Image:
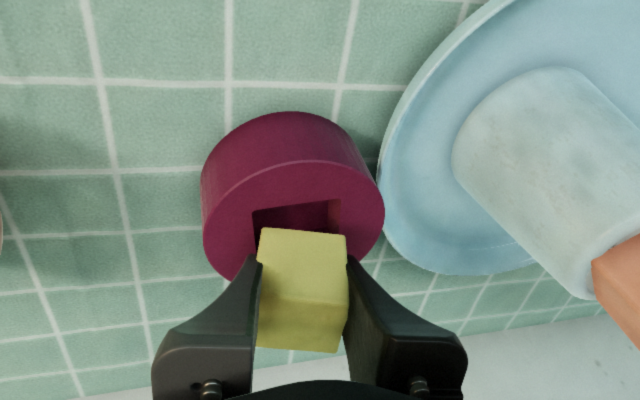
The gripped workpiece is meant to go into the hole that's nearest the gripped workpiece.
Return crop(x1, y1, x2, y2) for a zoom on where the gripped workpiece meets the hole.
crop(190, 160, 380, 350)
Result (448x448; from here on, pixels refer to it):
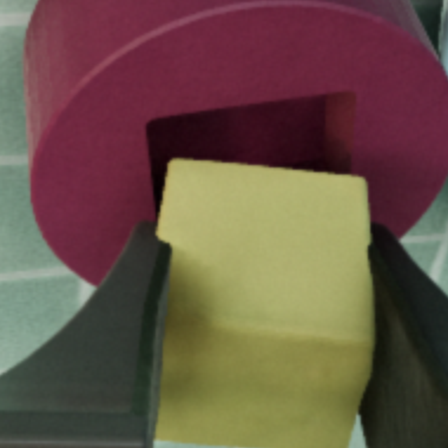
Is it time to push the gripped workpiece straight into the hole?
No. Tilt the gripped workpiece's rear end 14° to the right and 4° away from the viewer, pivoting on its leading end. Roll it 5° anticlockwise, as seen from its rear end. Move the gripped workpiece 1.6 mm to the right and 6.9 mm toward the viewer. Then guide it straight in.
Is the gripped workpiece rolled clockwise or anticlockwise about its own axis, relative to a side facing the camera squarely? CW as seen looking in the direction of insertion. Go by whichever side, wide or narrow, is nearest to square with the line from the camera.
Clockwise
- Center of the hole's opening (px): (254, 177)
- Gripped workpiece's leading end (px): (260, 234)
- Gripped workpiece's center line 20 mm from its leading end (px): (254, 324)
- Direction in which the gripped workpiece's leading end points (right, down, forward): [0.02, -0.65, 0.76]
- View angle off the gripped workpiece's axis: 48°
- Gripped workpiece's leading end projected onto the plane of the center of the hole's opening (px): (252, 204)
